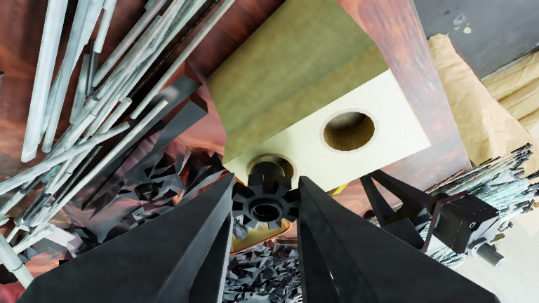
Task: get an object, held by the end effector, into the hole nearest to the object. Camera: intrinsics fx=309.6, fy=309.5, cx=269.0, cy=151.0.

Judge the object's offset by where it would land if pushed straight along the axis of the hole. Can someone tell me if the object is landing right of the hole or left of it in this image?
It's landing left of it.
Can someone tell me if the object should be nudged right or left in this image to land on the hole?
It should be nudged right.
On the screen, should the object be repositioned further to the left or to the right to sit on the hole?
It should be repositioned further to the right.
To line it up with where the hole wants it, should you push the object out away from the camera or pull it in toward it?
Push out
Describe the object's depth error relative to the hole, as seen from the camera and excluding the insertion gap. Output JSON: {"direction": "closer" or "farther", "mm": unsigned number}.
{"direction": "closer", "mm": 2.4}
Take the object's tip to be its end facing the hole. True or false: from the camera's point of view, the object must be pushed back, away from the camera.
True
